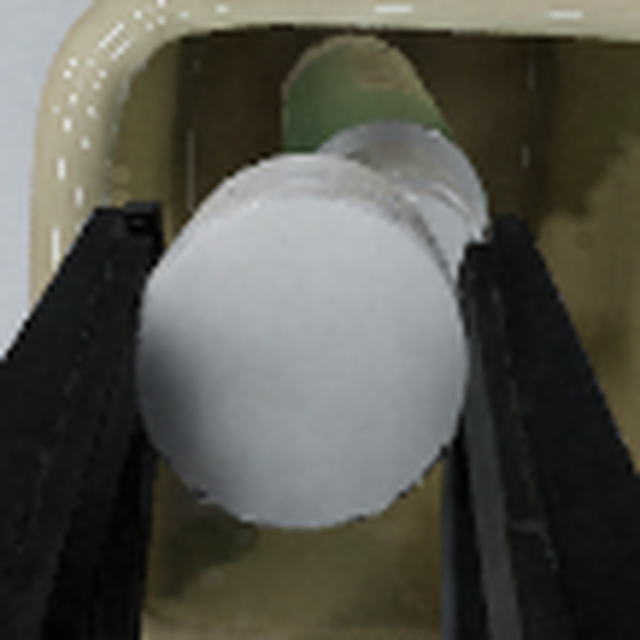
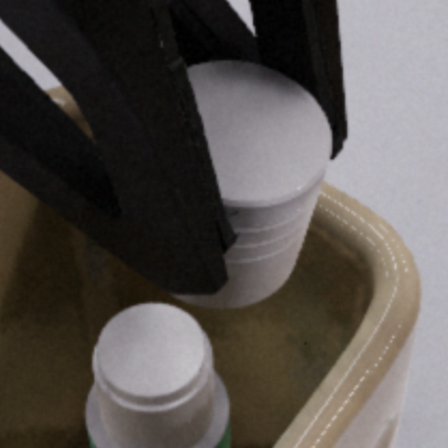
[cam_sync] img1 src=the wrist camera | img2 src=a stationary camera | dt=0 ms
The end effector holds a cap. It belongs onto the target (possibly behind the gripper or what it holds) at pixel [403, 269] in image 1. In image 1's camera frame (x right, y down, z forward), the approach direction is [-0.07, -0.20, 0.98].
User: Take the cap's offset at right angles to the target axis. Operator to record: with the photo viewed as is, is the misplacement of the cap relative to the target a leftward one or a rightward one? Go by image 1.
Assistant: Leftward
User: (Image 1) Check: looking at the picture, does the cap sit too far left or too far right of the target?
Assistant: Too far left
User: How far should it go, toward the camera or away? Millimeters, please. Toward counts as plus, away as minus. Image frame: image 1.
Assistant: -7.4 mm
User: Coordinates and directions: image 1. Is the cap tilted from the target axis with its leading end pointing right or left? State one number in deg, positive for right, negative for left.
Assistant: 1.3
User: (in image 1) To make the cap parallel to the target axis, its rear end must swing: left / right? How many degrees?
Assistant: 1.3° right
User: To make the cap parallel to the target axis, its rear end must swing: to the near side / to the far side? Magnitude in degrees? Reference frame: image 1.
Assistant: 8.0° to the far side
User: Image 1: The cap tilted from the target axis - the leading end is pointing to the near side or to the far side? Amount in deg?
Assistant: 8.0° to the far side
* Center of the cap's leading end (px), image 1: (309, 288)
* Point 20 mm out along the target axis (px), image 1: (425, 339)
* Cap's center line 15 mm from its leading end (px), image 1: (305, 328)
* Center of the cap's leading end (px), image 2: (215, 237)
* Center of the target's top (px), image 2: (151, 348)
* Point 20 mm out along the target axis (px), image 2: (144, 274)
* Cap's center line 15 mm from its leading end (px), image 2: (228, 175)
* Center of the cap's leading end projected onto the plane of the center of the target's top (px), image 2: (216, 313)
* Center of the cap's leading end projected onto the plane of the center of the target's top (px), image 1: (303, 224)
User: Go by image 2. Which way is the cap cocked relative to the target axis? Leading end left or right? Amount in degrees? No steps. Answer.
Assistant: 7.8° left
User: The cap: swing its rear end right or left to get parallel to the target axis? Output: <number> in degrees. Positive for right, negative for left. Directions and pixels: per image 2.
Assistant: -7.8
